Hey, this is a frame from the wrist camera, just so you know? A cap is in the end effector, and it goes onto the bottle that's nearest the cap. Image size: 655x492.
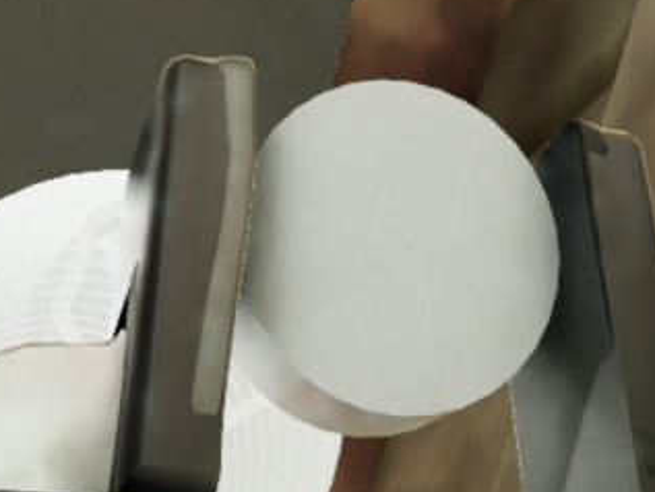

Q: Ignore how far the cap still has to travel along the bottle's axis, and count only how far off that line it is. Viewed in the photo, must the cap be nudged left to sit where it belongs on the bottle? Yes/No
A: Yes
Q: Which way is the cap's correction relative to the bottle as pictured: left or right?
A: Left
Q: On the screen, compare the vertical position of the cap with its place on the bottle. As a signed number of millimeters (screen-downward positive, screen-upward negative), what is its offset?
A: -3.4 mm
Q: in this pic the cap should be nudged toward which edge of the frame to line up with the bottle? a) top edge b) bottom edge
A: b
